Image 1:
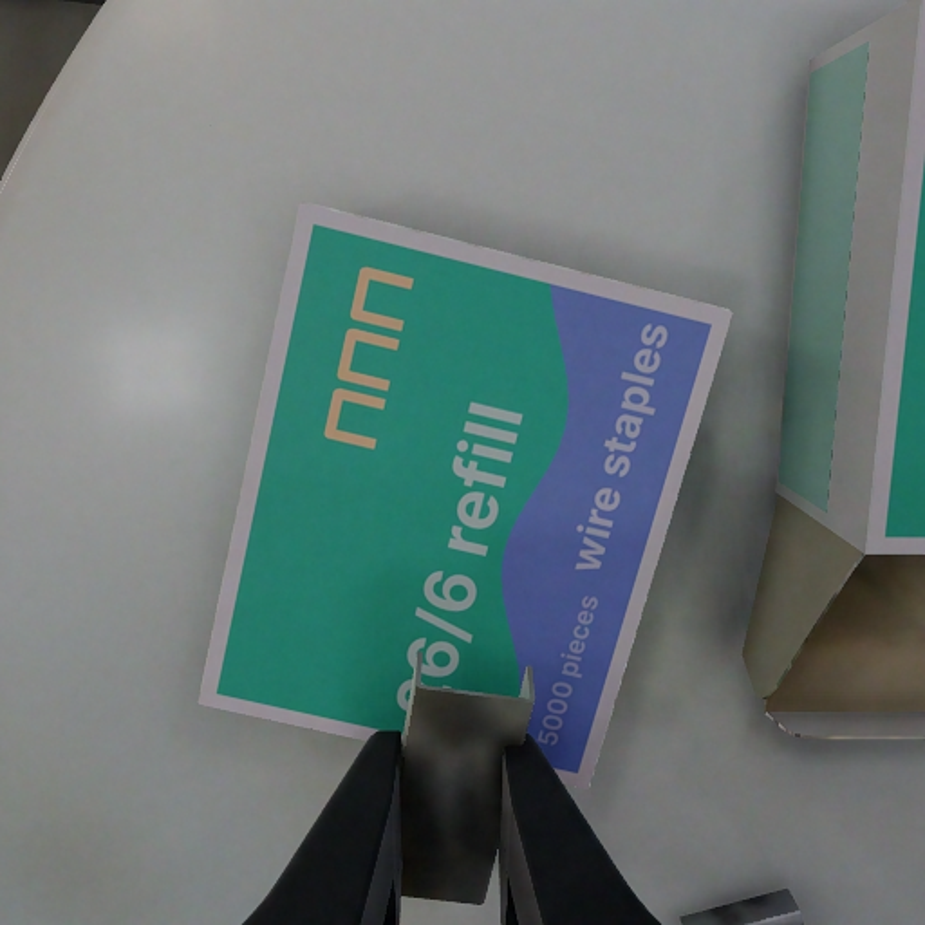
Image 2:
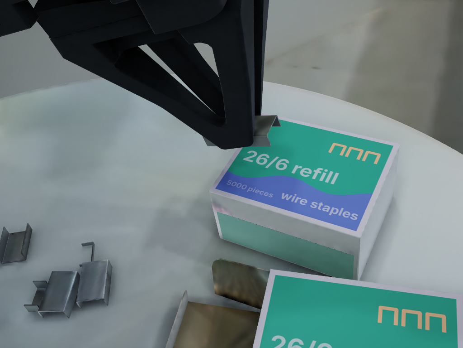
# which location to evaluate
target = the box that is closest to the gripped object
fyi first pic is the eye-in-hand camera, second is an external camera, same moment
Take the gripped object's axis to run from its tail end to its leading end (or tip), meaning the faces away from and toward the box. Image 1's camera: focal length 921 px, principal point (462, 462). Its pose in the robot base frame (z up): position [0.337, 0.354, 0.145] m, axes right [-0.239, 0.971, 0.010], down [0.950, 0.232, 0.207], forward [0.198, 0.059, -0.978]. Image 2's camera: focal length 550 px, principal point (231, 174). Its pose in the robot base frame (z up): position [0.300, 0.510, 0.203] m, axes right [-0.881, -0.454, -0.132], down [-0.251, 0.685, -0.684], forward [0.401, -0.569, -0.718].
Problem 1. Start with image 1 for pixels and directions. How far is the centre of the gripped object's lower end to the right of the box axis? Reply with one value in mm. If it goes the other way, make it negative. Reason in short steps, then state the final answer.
Leading end at (453, 763), box at (454, 516)
Gap along the axis ≈ 15.6 mm
Pushed straight on, it lands at (453, 700)
Its miss has a component of 1.3 px to the left
Scale that way ≈ 7.82 px/mm
Offset = 1.3 / 7.82 = 0.2 mm
So: -0.2
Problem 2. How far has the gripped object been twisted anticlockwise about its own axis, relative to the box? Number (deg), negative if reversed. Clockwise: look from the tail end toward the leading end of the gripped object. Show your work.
Across its leading end, its midline runs from (399, 757) to (506, 770)
Matched to the box, that would run from (399, 754) to (505, 773)
So it's rolled about 5° anticlockwise
So: 5
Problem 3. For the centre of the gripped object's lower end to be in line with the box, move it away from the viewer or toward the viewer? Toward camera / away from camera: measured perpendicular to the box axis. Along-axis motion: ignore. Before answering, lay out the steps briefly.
Image 1: leading end at (453, 763), box at (454, 516)
Image 2: leading end at (243, 135), box at (304, 167)
Let g be the gap along the axis, d the offset away from image 1's camera, and s the offset to the right in image 1
s ≈ -0.2 mm
In image 1 it looks 28.1 mm out along the axis: 0.26 g + 0.96 d = 28.1
In image 2 it looks 14.2 mm out along the axis: 0.69 g + 0.13 d - 0.71 s = 14.2
Solving: g = 15.7 mm, d = 25.0 mm
So: toward
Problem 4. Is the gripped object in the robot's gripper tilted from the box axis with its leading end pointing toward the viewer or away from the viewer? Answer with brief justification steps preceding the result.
Leading end at (453, 763)
10 mm back along its center line: (452, 833)
If it were straight, that would be at (453, 814)
The difference has a component of 20.2 px away from the viewer
At about 8.64 px/mm, that's 20.2 / 8.64 = 2.3 mm
Its tail end leans asin(2.3 / 10) = 13° that way, so its leading end points toward the viewer
So: toward
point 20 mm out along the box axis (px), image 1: (454, 567)
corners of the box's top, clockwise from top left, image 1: (297, 197), (737, 309), (590, 793), (194, 707)
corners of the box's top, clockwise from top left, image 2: (261, 111), (400, 143), (360, 238), (207, 191)
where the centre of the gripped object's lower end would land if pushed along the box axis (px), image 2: (247, 162)
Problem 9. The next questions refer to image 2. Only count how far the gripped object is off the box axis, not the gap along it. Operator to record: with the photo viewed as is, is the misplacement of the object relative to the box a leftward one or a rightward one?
Leftward
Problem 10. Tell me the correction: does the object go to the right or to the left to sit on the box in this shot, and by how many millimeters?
To the right, 24.0 millimeters
